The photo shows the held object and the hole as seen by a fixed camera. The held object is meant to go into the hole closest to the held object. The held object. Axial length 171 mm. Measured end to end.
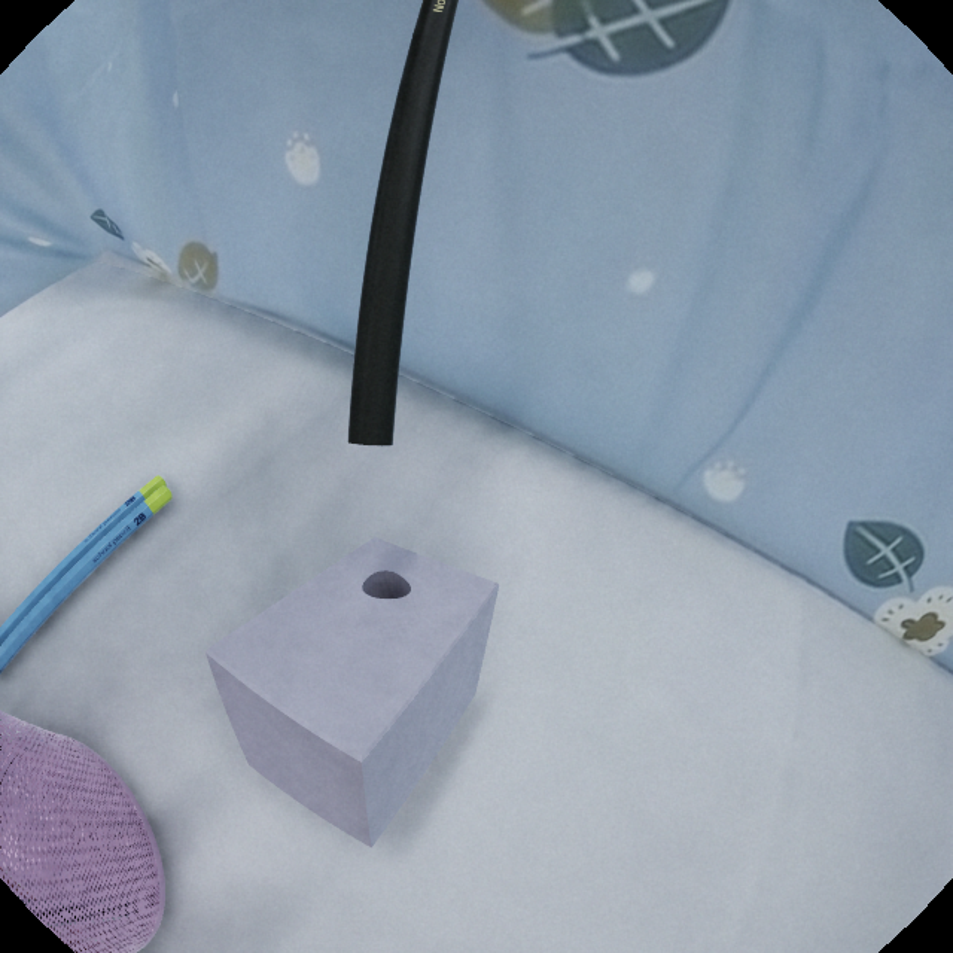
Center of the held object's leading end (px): (370, 442)
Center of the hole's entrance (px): (386, 585)
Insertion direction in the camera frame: [-0.14, 0.93, 0.35]
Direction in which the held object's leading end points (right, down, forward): [-0.10, 0.98, 0.19]
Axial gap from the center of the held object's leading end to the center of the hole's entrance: 28.9 mm
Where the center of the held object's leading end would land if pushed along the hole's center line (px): (364, 590)
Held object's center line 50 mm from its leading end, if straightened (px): (410, 130)
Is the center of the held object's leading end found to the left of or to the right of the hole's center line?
Left
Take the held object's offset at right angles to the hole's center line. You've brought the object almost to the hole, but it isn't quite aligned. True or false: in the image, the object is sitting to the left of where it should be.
True
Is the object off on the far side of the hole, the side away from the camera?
No
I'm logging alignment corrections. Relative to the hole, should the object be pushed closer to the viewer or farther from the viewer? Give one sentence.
It should be pushed farther from the viewer.
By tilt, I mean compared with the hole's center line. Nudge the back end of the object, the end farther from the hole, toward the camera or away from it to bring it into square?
Toward the camera
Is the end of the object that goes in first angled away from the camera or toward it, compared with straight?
toward
